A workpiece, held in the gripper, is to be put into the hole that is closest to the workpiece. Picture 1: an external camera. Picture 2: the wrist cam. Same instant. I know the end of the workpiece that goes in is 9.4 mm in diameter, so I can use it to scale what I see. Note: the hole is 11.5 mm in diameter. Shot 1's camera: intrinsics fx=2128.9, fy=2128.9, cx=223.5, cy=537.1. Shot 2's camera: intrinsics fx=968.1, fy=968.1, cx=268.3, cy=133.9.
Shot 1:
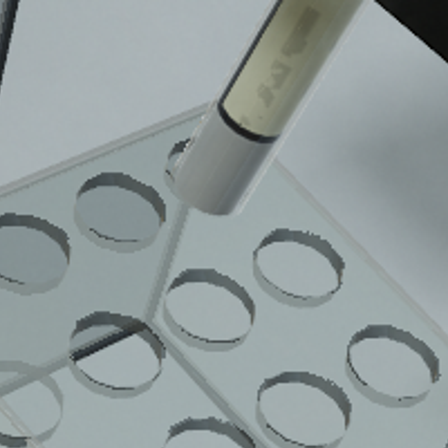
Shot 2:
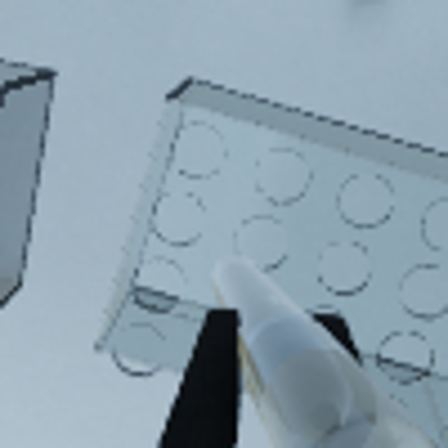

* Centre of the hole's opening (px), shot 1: (210, 305)
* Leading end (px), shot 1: (206, 191)
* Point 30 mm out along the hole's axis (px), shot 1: (268, 132)
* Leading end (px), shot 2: (235, 278)
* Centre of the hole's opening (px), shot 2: (261, 244)
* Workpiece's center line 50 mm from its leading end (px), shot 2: (258, 313)
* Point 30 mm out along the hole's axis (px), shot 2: (254, 284)
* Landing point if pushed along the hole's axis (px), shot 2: (241, 253)
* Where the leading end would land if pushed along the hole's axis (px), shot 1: (173, 297)
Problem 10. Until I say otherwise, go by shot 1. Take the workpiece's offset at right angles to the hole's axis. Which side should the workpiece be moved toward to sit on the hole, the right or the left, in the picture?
right
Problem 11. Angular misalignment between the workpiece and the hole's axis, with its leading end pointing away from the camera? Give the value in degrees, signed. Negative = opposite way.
-7
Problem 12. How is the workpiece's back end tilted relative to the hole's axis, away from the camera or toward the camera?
Away
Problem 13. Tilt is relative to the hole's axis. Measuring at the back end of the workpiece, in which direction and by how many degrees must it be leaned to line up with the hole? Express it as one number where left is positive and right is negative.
+11°
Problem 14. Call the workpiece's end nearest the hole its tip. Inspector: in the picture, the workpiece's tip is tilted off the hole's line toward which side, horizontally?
Left
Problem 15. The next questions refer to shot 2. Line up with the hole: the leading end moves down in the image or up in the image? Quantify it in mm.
Up, 2.2 mm
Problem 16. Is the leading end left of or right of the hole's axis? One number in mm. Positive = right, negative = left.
-4.3
